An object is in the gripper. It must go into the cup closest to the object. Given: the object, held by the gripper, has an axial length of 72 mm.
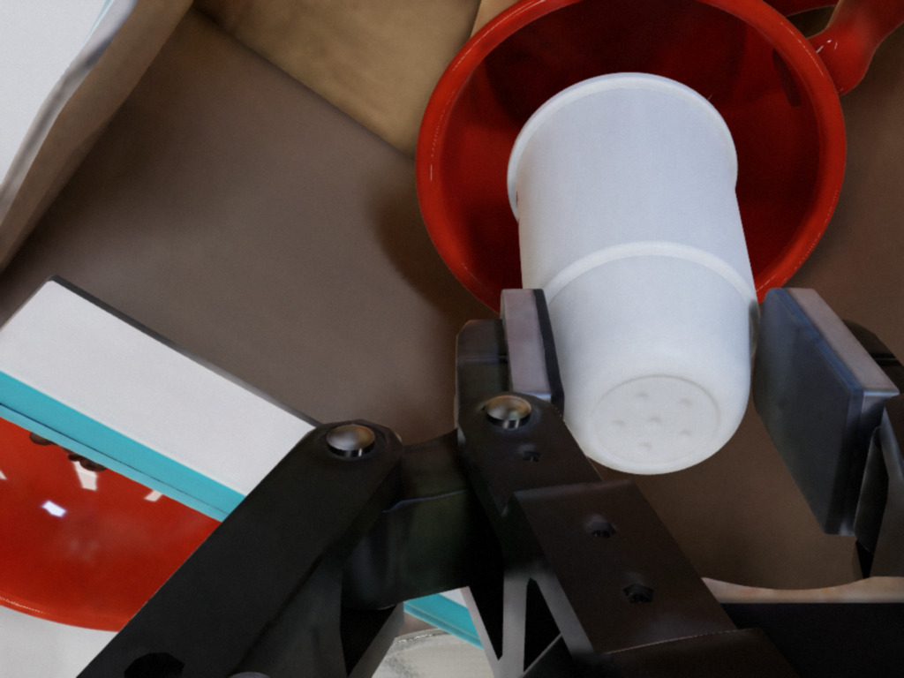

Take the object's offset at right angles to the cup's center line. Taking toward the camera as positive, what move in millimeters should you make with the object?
-7 mm
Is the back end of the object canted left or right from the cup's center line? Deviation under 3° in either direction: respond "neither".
neither
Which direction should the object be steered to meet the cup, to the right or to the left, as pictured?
It should be steered to the right.
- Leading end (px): (620, 173)
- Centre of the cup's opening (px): (625, 184)
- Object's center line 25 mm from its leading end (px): (629, 244)
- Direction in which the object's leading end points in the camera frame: [0.05, -0.64, 0.76]
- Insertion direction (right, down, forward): [0.08, -0.61, 0.79]
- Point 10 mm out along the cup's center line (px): (627, 208)
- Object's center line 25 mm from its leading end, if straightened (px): (625, 239)
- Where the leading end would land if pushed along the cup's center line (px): (618, 153)
